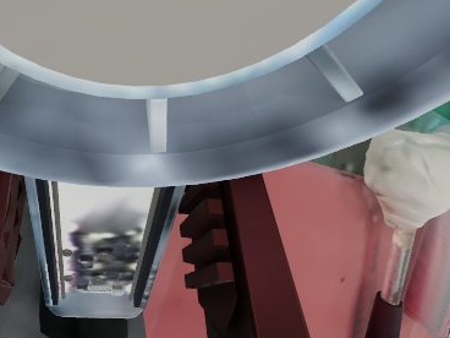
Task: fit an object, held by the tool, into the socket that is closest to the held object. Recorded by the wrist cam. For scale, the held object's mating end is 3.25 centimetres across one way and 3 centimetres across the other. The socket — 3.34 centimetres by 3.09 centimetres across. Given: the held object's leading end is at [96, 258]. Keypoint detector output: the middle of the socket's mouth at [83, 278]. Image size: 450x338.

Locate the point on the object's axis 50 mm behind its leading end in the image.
[102, 171]

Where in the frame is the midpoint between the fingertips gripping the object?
[107, 56]

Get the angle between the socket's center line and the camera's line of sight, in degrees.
34.7 deg

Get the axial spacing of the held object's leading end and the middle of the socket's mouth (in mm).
7.9 mm

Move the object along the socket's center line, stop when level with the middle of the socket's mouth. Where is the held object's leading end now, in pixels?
[85, 268]

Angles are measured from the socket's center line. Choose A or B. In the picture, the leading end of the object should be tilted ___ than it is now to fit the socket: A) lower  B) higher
B

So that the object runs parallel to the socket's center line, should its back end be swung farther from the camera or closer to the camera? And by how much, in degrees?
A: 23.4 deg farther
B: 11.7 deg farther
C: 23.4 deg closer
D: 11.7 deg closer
A

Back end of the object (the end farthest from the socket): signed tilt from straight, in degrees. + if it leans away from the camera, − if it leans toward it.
-23.4°

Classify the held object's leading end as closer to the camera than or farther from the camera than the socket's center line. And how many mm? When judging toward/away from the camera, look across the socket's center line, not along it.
Farther, 2.4 mm

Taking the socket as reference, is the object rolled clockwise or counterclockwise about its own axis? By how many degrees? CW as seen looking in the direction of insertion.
Clockwise, 5.5 deg

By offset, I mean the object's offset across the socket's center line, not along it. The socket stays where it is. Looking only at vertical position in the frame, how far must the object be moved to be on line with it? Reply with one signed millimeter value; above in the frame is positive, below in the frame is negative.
-2.1 mm

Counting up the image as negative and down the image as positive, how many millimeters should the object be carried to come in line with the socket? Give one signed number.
+2.1 mm
